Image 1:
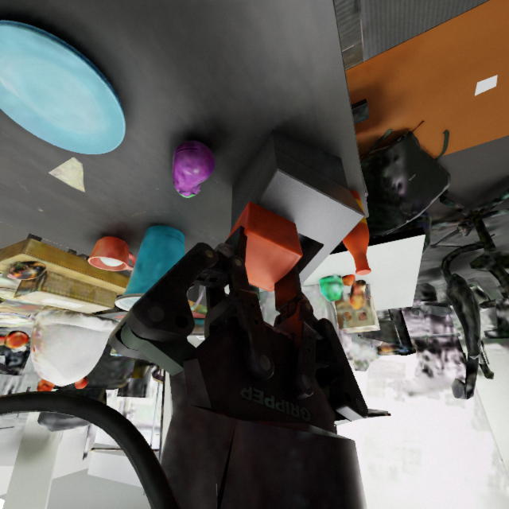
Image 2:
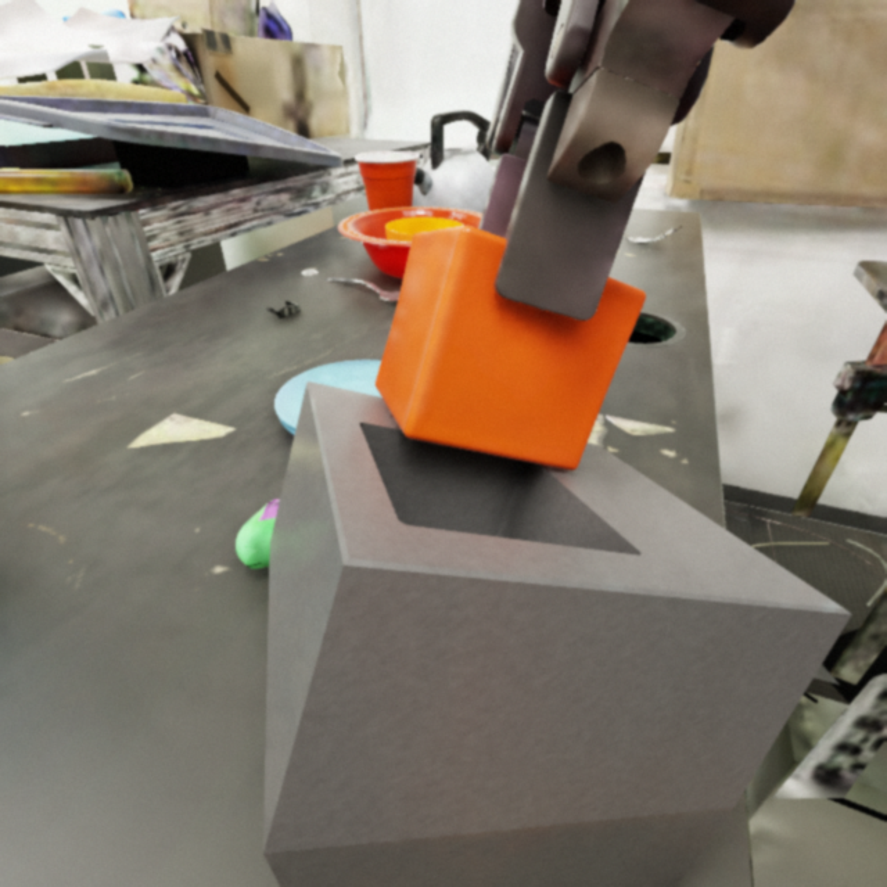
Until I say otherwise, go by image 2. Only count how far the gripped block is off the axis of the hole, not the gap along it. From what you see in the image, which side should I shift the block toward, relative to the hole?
The right

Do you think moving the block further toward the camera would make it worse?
No

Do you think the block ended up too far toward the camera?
No

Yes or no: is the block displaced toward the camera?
No
